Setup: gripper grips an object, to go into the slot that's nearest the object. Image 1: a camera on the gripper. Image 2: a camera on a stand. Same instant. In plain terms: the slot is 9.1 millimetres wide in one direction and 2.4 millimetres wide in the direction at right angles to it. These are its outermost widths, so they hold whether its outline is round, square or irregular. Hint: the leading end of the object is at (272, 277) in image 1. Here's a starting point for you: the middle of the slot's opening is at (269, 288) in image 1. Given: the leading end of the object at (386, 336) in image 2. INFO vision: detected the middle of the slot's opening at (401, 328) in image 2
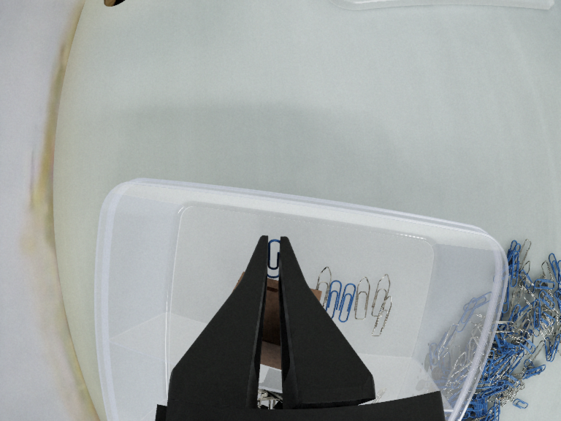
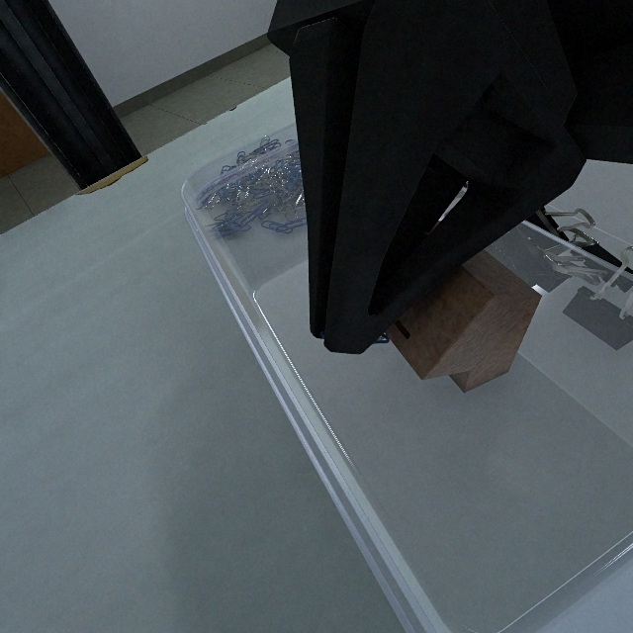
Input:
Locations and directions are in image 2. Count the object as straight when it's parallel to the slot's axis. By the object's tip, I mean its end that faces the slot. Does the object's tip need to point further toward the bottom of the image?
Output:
No
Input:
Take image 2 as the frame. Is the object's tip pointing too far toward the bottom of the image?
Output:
Yes
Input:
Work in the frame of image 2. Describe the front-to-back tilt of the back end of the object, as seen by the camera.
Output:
Leaning toward the camera
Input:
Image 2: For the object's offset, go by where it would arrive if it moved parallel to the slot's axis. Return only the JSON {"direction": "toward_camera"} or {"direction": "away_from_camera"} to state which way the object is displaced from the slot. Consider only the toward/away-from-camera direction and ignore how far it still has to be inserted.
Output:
{"direction": "away_from_camera"}
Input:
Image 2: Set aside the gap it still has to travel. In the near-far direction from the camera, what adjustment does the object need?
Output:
Move it nearer the camera.
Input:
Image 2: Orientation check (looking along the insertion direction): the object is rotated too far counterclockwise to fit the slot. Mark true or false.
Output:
True
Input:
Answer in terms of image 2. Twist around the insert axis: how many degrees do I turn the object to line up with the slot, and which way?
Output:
14°, clockwise
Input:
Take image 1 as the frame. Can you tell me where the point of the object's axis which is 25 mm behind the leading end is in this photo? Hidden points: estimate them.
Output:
(274, 244)
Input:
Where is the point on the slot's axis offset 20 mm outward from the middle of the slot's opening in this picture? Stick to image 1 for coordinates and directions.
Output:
(270, 261)
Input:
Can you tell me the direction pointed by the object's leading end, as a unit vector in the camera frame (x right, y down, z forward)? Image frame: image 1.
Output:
[-0.04, 0.78, 0.63]
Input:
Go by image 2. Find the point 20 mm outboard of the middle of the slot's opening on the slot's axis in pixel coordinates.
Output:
(358, 331)
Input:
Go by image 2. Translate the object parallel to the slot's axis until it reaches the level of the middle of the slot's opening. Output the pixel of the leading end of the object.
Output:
(395, 335)
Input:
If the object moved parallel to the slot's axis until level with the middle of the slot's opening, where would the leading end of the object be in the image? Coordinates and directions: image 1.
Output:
(272, 283)
